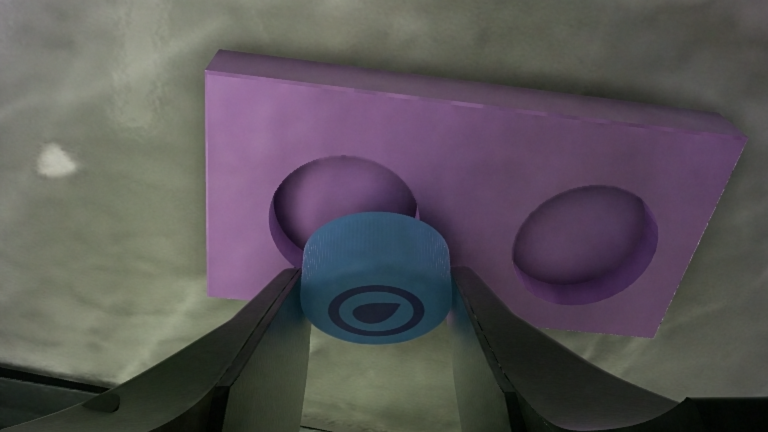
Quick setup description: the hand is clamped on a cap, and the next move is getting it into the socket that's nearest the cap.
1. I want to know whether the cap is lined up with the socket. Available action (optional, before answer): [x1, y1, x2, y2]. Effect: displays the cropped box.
[140, 32, 540, 432]
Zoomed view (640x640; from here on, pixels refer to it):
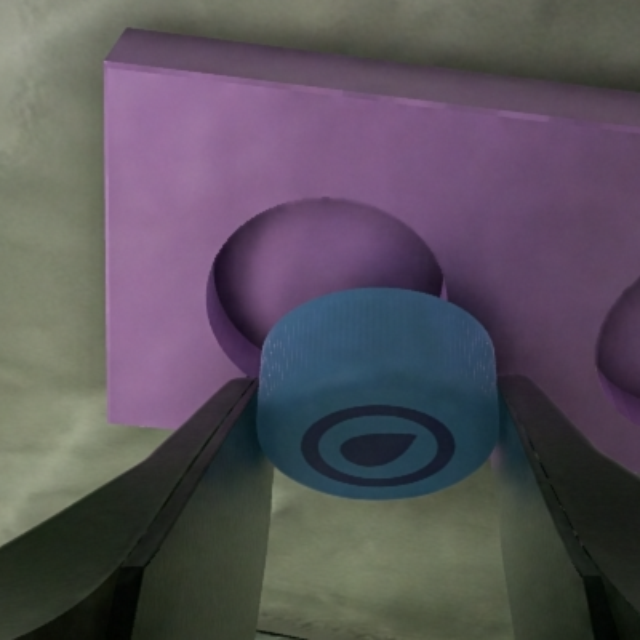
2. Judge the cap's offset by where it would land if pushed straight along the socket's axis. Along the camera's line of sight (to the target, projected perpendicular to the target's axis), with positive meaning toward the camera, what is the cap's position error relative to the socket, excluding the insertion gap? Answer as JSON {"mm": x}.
{"mm": -5}
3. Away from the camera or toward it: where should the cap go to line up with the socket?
Toward it
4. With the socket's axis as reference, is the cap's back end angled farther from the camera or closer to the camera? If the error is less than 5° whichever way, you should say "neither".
Farther
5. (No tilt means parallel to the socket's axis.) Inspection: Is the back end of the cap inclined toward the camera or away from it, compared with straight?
The back end is inclined 18.4° away from the camera.
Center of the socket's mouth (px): [326, 306]
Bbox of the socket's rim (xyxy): [205, 198, 446, 401]
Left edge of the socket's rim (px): [205, 303]
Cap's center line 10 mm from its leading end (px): [378, 422]
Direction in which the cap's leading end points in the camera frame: [-0.01, -0.76, 0.64]
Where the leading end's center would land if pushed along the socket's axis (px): [377, 334]
